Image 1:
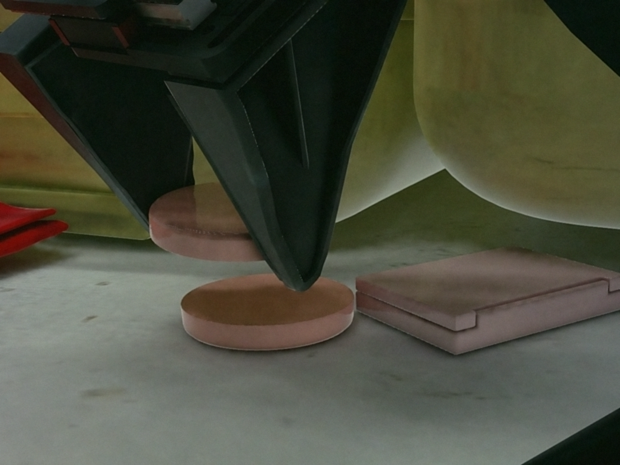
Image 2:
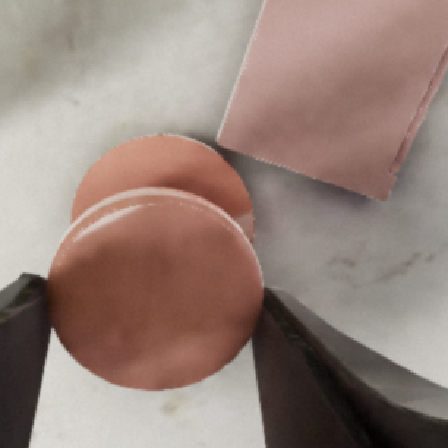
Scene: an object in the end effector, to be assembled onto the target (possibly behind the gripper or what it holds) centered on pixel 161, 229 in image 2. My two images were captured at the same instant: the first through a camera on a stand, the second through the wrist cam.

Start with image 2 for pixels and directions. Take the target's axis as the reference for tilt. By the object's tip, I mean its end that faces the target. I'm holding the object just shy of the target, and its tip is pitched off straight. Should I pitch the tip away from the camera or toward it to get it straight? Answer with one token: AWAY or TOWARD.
AWAY
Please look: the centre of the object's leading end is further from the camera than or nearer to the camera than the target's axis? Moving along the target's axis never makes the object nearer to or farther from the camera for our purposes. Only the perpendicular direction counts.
further
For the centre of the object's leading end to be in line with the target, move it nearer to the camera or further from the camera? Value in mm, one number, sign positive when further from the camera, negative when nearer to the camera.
-10
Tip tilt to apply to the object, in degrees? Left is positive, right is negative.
-7°
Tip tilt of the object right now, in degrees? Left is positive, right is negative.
+7°
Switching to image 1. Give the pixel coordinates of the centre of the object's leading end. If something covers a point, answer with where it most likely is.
(241, 229)
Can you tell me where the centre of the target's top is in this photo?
(267, 296)
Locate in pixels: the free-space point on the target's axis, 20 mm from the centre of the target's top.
(265, 237)
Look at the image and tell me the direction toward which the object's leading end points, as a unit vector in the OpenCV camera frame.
[-0.01, 0.94, 0.33]
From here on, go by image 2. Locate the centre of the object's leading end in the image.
(154, 289)
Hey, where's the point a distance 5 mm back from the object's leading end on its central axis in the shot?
(155, 297)
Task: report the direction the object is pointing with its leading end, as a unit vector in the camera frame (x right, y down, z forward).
[-0.04, -0.41, 0.91]
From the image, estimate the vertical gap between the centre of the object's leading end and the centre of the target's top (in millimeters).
25 mm
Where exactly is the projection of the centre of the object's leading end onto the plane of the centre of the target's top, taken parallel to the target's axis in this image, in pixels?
(161, 261)
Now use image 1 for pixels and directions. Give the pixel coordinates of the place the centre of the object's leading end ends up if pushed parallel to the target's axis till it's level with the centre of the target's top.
(245, 304)
